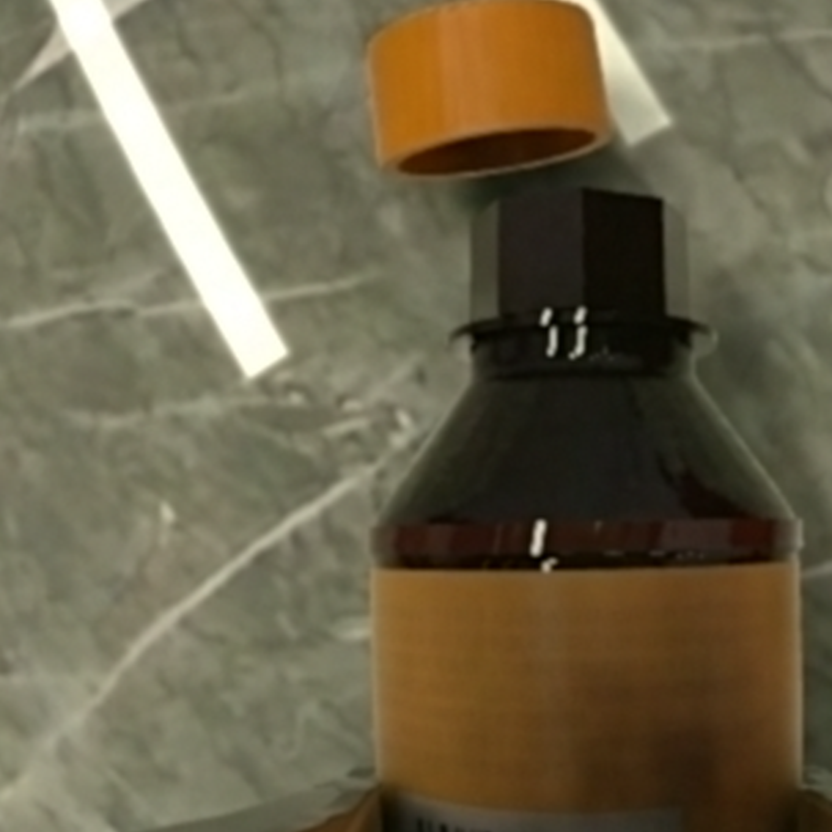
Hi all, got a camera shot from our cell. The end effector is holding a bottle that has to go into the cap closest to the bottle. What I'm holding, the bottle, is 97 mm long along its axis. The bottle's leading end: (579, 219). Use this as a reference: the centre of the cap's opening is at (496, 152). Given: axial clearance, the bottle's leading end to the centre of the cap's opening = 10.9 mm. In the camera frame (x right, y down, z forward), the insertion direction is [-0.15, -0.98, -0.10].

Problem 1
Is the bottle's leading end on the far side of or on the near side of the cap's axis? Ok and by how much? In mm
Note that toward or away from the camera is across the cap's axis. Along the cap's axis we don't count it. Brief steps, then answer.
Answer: Leading end at (579, 219), cap at (496, 152)
Gap along the axis ≈ 10.9 mm
Pushed straight in, it lands at (563, 120)
Its miss has a component of 21.6 px to the near side
Scale that way ≈ 1.67 px/mm
Offset = 21.6 / 1.67 = 12.9 mm
Answer: 12.9 mm to the near side
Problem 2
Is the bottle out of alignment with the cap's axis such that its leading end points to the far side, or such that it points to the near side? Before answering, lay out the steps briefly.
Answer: If it were straight, the bottle would be seen about 84° from end-on
It's seen about 73° from end-on
Its tail end leans 84 - 73 = 11° to the near side, so its leading end points to the far side
Answer: Far side
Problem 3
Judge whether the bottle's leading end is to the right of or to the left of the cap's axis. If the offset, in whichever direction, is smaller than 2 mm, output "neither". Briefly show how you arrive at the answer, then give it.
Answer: Leading end at (579, 219), cap at (496, 152)
Gap along the axis ≈ 10.9 mm
Pushed straight in, it lands at (563, 120)
Its miss has a component of 70.9 px right
Scale that way ≈ 8.86 px/mm
Offset = 70.9 / 8.86 = 8.0 mm
Answer: Right
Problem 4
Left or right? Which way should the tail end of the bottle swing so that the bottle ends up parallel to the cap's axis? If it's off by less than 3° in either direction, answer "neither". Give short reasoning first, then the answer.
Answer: Leading end at (579, 219)
50 mm back along its center line: (587, 697)
If it were straight, that would be at (649, 671)
The difference has a component of 66.5 px left
At about 9.38 px/mm, that's 66.5 / 9.38 = 7.1 mm
Its tail end leans asin(7.1 / 50) = 8° that way, so its leading end points right
Answer: Right
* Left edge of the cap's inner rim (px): (396, 169)
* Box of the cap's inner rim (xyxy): [396, 127, 597, 175]
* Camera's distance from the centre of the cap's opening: 12.8 cm
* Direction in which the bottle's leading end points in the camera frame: [-0.02, -0.99, 0.10]
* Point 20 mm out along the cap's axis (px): (521, 317)
